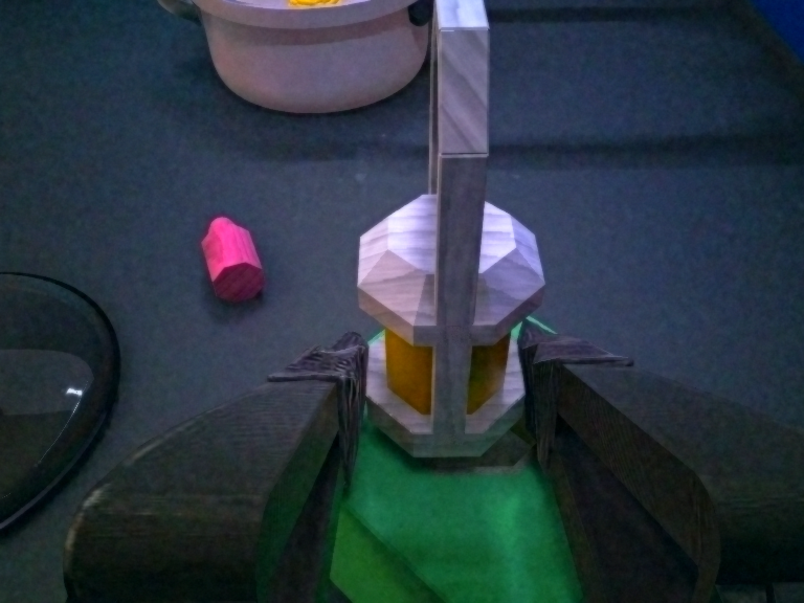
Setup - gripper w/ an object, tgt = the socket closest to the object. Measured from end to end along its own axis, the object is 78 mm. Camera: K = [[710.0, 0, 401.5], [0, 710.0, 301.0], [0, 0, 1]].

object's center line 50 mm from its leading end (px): (452, 190)
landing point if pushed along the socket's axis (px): (442, 418)
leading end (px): (443, 393)
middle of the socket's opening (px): (469, 394)

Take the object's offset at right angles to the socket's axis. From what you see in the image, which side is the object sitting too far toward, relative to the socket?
The left

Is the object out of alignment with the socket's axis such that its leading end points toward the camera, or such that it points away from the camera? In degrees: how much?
toward, 1 degree
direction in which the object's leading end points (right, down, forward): [0.01, 0.71, 0.70]

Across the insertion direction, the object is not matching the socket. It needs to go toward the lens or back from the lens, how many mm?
Back from the lens, 6.8 mm.

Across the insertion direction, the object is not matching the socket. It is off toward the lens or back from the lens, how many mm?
Toward the lens, 6.8 mm.
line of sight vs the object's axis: 38 degrees
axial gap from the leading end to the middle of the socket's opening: 8.4 mm
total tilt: 1 degree
